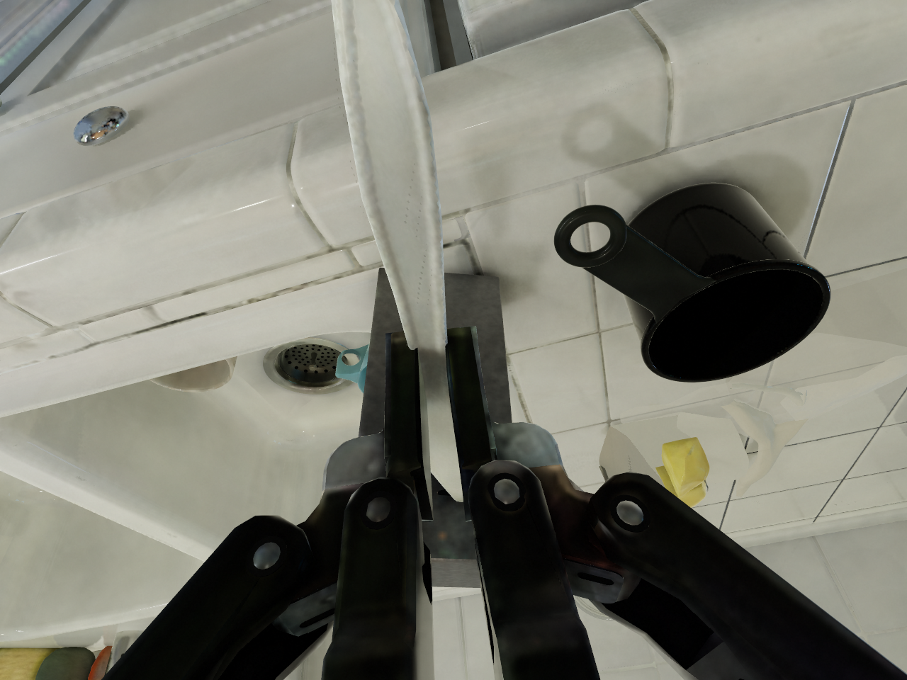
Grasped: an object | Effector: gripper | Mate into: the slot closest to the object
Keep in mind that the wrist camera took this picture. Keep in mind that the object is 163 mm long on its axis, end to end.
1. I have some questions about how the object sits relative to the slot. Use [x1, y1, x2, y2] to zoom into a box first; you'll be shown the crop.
[420, 450, 520, 550]
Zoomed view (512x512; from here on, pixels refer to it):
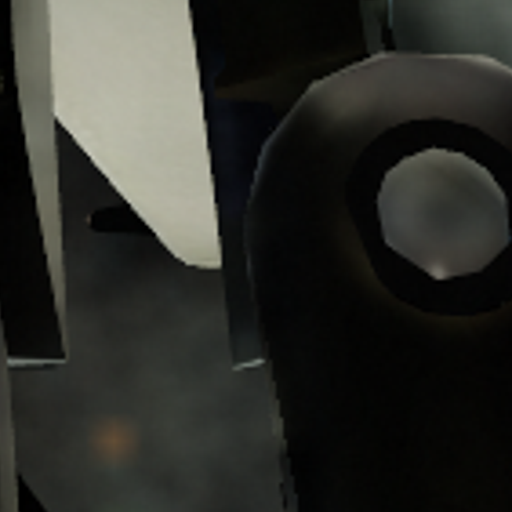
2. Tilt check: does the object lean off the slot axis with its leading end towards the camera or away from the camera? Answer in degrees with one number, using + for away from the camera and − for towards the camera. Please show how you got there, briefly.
Leading end at [215, 264]
30 mm back along its center line: [182, 67]
If it were straight, that would be at [278, 59]
The difference has a component of 30.7 px towards the camera
At about 14.94 px/mm, that's 30.7 / 14.94 = 2.1 mm
Its rear end leans asin(2.1 / 30) = 4° that way, so its leading end points away from the camera
Answer: 4
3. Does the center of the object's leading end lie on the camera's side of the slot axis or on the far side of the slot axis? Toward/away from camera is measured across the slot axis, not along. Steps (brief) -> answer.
Leading end at [215, 264], slot at [167, 219]
Gap along the axis ≈ 2.9 mm
Pushed straight in, it lands at [210, 281]
Its miss has a component of 46.6 px towards the camera
Scale that way ≈ 13.51 px/mm
Offset = 46.6 / 13.51 = 3.4 mm
Answer: Camera's side
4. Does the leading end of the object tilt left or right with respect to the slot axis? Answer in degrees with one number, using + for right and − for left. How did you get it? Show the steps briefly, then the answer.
Leading end at [215, 264]
30 mm back along its center line: [182, 67]
If it were straight, that would be at [278, 59]
The difference has a component of 90.2 px left
At about 16.65 px/mm, that's 90.2 / 16.65 = 5.4 mm
Its rear end leans asin(5.4 / 30) = 10° that way, so its leading end points right
Answer: 10
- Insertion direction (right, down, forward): [-0.11, 0.64, 0.76]
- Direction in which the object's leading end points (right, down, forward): [0.08, 0.63, 0.77]
